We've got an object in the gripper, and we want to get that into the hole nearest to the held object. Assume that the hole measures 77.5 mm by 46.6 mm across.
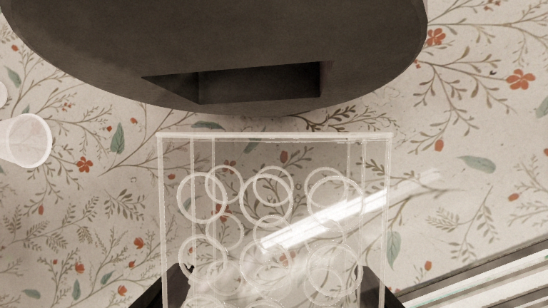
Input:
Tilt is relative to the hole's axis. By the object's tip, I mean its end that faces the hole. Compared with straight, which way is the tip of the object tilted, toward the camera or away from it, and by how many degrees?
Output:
Toward the camera, 3°

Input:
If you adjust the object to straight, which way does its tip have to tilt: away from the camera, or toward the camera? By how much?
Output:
Away from the camera, 3 degrees

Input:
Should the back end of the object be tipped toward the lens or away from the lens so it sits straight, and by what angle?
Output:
Toward the lens, 3°

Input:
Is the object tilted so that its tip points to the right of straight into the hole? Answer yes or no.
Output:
yes

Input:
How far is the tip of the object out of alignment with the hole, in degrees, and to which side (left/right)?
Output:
2 degrees, right

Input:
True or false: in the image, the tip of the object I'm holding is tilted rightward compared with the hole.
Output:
True

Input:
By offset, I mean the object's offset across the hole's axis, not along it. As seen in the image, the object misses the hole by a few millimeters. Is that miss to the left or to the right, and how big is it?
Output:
To the right, 11.8 mm

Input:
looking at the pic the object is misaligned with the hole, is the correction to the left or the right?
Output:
to the left

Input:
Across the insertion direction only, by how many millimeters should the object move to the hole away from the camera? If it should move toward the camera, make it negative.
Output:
+15.5 mm

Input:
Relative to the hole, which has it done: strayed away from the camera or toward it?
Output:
toward
